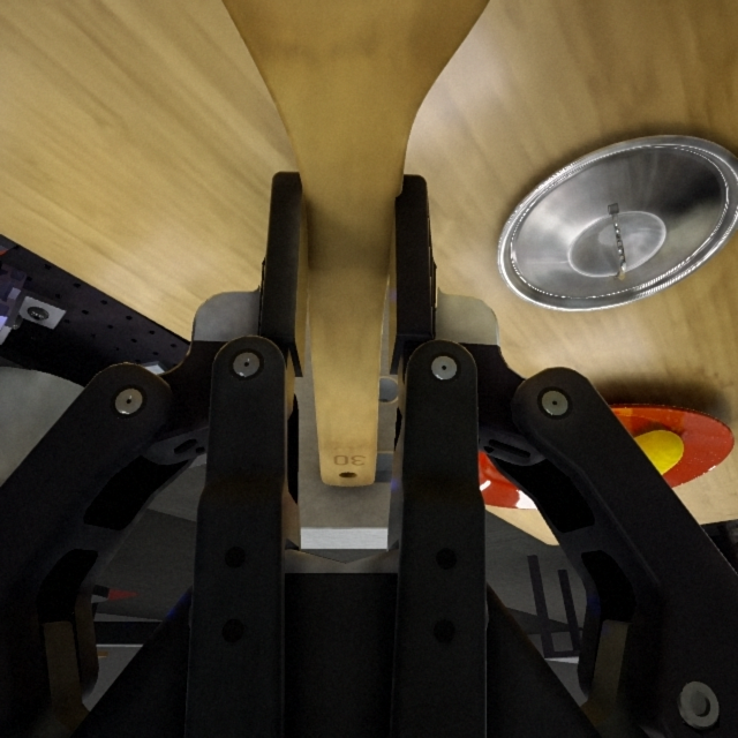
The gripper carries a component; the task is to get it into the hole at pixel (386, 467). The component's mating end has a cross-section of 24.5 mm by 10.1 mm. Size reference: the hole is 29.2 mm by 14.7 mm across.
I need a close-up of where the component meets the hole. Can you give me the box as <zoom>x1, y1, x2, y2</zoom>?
<zoom>230, 380, 450, 600</zoom>
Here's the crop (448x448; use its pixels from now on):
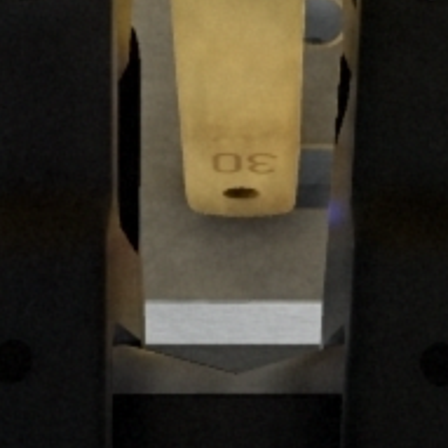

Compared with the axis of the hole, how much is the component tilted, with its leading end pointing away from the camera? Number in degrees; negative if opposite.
-1

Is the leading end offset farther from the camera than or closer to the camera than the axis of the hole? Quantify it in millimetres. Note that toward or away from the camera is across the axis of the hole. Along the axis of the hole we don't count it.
Closer, 7 mm

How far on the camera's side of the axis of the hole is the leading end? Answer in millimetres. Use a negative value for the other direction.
+7

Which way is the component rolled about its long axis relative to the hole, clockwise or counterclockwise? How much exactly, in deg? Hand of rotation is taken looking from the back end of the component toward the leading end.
0°

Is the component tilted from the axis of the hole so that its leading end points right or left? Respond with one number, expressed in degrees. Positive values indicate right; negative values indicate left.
0

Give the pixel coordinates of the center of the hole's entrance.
(320, 178)

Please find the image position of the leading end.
(241, 199)

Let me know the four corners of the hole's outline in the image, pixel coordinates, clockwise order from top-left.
(258, 149), (380, 149), (383, 209), (257, 208)

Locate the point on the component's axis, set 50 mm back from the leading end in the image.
(241, 105)

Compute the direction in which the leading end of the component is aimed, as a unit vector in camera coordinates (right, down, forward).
[-0.03, 0.54, 0.84]

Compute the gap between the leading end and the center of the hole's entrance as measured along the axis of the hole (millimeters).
1 mm

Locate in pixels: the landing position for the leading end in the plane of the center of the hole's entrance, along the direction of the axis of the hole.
(241, 200)

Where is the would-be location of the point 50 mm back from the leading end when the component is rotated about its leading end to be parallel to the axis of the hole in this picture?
(239, 108)
